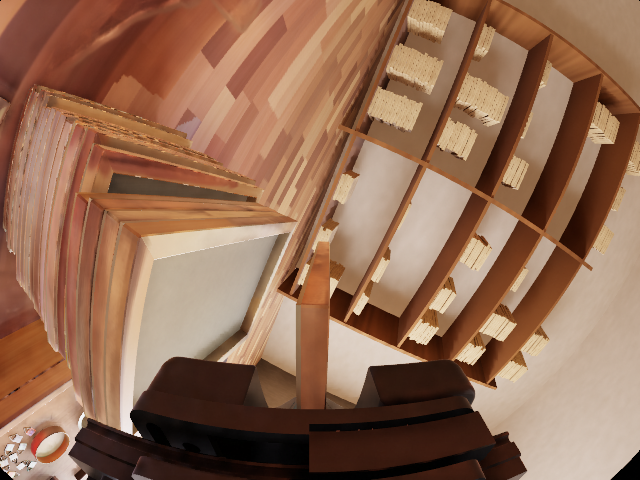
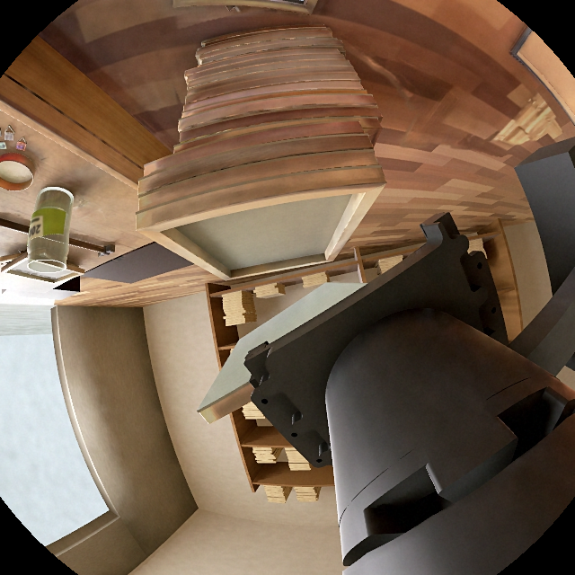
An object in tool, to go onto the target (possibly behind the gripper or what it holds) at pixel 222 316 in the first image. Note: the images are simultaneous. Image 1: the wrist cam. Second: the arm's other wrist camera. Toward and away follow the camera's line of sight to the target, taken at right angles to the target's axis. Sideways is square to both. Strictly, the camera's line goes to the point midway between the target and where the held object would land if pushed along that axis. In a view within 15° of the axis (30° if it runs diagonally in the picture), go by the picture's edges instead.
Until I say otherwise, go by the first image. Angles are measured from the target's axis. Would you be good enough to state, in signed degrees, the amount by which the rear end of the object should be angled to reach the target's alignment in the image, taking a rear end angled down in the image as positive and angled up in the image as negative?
+25°

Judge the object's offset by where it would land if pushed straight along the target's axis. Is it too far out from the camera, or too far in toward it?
Too far out from the camera, 23 mm.

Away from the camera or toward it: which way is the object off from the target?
away

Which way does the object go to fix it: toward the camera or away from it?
Toward the camera, 23 mm.

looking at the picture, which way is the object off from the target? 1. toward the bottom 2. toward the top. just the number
2
